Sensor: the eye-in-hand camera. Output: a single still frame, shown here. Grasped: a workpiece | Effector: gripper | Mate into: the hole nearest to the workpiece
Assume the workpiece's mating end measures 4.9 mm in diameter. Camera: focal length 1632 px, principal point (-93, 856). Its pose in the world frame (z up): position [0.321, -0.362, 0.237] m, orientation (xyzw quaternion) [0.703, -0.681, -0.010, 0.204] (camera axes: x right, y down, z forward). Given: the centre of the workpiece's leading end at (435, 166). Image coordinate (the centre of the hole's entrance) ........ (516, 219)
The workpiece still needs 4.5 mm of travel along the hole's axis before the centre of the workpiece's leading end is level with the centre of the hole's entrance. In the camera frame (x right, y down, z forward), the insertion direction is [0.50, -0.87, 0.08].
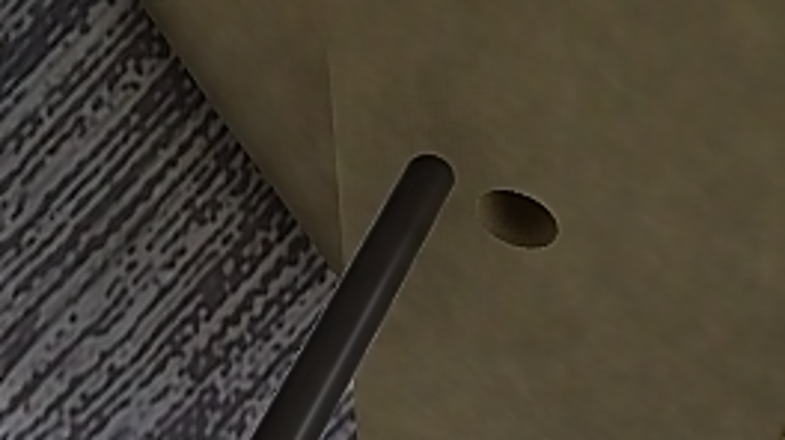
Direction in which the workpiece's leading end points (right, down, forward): [0.49, -0.87, 0.08]
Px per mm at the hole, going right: 13.2
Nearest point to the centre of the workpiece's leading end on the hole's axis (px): (488, 268)
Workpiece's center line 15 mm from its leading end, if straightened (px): (335, 342)
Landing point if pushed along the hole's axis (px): (464, 114)
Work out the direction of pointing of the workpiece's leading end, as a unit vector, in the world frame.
[0.84, -0.50, -0.20]
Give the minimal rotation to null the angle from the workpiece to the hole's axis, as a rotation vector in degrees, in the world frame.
[0, 0, -1]
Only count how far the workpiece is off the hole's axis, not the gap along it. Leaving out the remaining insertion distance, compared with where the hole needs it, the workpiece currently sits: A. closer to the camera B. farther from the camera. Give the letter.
A
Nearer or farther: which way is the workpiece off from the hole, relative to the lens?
Nearer
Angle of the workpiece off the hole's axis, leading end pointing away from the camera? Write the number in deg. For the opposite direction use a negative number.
-0.3
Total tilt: 0.6°
